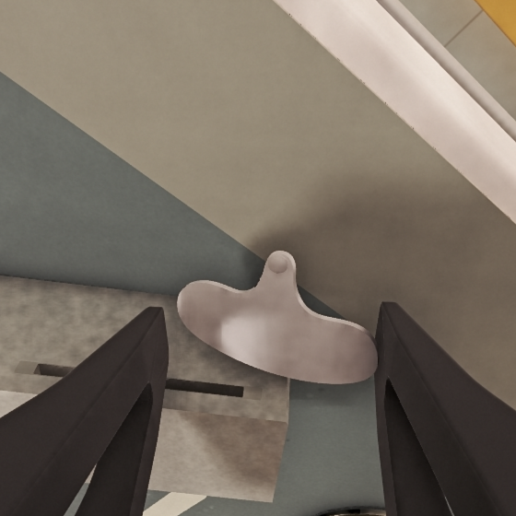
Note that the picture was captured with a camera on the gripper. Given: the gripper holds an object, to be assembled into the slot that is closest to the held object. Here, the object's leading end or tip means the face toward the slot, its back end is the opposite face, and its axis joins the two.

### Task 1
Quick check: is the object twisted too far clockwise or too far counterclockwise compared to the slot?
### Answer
clockwise

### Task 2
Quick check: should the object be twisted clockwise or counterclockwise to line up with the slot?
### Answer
counterclockwise

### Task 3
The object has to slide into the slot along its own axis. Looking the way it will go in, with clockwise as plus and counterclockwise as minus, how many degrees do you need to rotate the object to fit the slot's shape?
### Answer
-20°

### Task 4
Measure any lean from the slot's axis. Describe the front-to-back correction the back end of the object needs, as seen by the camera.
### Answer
Leaning toward the camera

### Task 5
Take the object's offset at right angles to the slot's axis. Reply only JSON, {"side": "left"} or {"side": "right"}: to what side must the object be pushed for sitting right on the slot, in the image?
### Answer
{"side": "left"}

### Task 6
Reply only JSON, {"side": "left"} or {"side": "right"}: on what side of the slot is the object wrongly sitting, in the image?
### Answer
{"side": "right"}

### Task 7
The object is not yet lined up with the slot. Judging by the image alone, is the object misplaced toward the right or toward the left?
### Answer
Toward the right

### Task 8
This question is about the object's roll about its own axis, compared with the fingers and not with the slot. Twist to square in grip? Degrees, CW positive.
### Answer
-20°

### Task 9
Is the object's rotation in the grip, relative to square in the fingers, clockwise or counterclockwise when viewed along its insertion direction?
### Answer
Clockwise

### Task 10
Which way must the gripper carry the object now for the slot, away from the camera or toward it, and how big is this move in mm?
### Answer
Away from the camera, 3.4 mm.

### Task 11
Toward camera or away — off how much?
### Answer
3.4 mm toward the camera.

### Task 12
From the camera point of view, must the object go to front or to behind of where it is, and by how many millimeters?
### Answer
To behind, 3.4 mm
